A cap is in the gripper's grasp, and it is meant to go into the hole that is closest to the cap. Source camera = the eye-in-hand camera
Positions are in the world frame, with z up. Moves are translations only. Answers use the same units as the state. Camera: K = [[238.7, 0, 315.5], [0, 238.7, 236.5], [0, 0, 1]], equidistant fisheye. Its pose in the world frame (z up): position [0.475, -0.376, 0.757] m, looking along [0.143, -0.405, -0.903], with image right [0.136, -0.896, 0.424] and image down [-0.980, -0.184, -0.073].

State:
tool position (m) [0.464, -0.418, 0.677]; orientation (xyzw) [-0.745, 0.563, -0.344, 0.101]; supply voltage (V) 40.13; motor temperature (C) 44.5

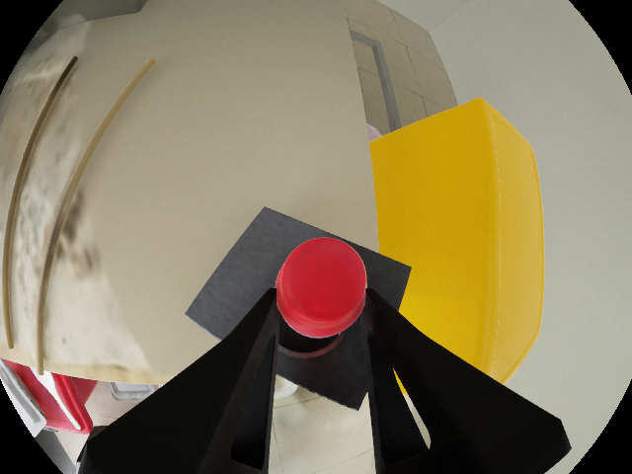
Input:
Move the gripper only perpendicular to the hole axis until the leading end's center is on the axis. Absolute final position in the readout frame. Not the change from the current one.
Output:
[0.459, -0.412, 0.677]

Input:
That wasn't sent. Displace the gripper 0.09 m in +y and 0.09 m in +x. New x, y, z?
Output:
[0.554, -0.328, 0.677]

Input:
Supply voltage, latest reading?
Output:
40.13 V
